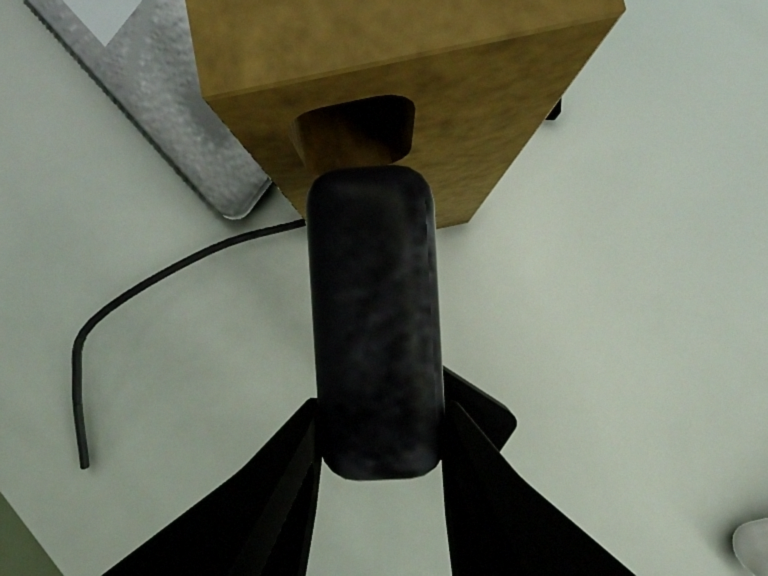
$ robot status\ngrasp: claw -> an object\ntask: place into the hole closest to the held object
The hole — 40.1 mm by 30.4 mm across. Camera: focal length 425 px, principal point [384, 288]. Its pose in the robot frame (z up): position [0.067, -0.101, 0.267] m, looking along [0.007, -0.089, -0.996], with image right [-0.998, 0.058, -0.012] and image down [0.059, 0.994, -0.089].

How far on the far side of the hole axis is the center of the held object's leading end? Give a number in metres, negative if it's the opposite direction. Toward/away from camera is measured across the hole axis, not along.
-0.0016
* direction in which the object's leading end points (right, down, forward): [-0.05, -1.00, -0.04]

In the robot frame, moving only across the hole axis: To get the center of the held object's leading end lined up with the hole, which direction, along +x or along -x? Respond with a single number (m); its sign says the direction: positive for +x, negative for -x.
0.0017

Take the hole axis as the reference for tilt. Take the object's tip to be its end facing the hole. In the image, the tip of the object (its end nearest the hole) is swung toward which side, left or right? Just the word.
right

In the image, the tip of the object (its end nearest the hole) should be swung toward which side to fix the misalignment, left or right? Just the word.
left
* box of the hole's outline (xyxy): [287, 95, 415, 175]
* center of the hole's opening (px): [355, 142]
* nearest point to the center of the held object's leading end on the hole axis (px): [363, 181]
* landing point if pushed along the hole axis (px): [361, 138]
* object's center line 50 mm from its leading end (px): [380, 373]
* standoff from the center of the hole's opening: 0.0105 m

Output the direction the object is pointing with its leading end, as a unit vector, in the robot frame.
[-0.01, -0.99, 0.13]

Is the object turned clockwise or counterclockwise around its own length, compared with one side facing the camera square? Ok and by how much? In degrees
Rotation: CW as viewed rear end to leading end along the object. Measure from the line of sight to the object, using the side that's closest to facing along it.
counterclockwise, 2 degrees

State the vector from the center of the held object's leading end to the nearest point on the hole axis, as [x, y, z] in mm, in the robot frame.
[1.7, 0.2, -1.6]

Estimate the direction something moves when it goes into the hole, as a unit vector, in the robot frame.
[0.14, -0.99, 0.00]

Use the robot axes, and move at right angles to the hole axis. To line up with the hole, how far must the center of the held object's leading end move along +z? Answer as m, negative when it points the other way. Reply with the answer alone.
-0.0016

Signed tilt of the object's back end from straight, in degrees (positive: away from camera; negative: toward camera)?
+7°

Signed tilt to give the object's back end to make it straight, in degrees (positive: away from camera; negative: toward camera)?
-7°

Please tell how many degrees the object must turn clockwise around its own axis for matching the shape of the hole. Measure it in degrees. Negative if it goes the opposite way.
1

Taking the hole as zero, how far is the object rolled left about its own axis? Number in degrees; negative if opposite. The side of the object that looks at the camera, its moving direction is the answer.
1
